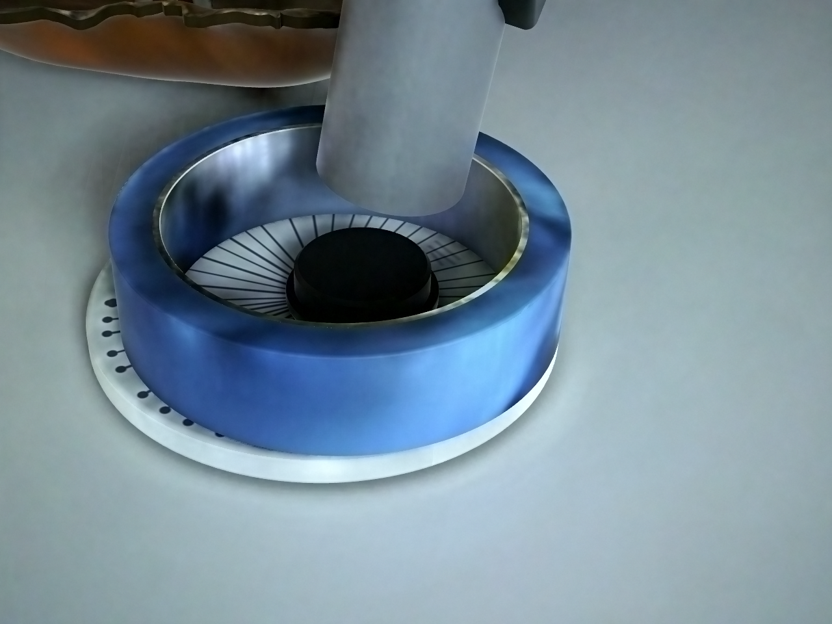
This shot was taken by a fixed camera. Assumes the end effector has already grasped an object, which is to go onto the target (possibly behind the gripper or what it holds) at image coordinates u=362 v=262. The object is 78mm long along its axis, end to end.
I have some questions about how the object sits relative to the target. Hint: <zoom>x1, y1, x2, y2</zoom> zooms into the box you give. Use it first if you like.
<zoom>90, 0, 590, 500</zoom>
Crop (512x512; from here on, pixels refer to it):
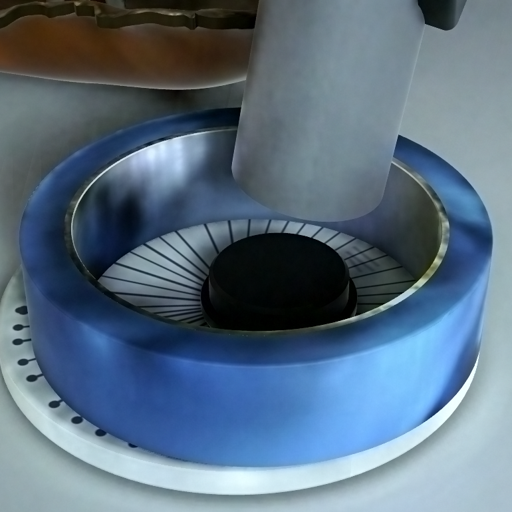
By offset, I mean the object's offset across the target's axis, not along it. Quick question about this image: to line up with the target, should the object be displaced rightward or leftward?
It should be displaced leftward.
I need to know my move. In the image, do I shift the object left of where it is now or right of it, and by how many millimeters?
Left of it, 5.6 mm
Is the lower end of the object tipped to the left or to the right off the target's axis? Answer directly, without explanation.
Left
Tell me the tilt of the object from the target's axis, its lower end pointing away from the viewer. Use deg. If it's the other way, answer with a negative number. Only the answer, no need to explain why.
1
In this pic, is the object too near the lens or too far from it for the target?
Too far
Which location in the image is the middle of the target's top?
(279, 269)
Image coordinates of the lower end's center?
(308, 177)
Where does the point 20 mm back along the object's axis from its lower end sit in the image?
(326, 91)
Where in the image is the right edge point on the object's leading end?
(383, 189)
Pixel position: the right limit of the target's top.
(350, 270)
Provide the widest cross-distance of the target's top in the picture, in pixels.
142
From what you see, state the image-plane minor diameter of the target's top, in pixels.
81
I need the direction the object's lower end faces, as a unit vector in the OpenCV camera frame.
[-0.19, 0.78, 0.60]
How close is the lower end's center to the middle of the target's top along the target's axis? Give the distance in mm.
20.0 mm
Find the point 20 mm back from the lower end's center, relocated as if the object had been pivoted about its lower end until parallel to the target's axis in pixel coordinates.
(310, 88)
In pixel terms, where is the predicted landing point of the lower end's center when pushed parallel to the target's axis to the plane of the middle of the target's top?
(306, 258)
